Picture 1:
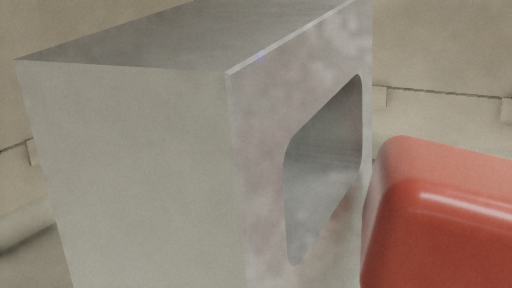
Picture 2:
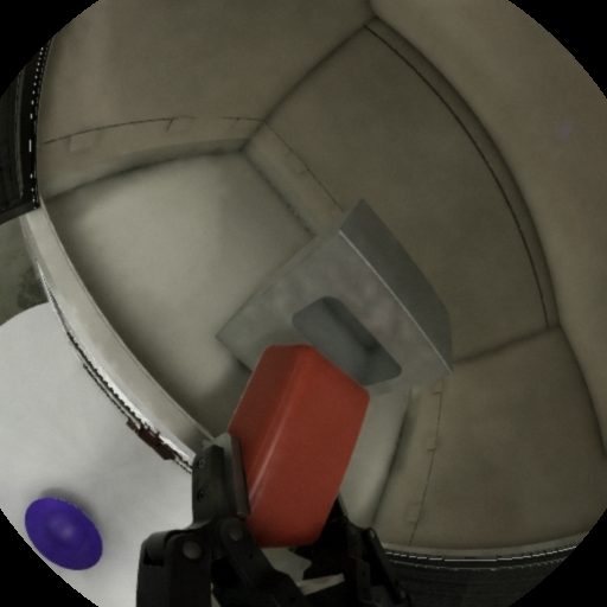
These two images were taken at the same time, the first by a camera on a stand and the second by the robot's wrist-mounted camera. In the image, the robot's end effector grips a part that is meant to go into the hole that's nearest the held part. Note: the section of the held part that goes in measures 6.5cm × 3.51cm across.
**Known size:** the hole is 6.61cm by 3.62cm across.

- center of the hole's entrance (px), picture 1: [330, 160]
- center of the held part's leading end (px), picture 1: [369, 205]
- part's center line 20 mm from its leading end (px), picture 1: [440, 223]
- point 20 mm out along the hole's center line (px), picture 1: [400, 169]
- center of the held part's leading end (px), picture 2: [324, 367]
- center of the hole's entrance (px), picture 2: [348, 348]
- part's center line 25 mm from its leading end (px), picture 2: [308, 410]
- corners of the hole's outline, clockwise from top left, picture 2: [286, 319], [331, 290], [407, 374], [358, 388]
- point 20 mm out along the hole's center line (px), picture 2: [337, 376]
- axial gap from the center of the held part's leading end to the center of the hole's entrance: 0.012 m
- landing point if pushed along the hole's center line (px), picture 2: [330, 351]
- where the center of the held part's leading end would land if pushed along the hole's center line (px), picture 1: [329, 198]
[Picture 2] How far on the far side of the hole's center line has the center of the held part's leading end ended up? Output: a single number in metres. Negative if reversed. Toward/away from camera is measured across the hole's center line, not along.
+0.008
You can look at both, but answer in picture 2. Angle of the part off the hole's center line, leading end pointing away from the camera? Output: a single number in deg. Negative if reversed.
-17.9
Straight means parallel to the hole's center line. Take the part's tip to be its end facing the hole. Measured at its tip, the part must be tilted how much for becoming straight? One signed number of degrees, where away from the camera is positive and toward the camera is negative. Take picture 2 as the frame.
+17.9°
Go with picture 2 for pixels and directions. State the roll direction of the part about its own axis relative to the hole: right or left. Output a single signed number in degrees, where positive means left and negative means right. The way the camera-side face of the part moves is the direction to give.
-13.3
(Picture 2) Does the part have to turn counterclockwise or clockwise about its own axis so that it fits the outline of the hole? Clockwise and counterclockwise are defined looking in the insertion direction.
counterclockwise
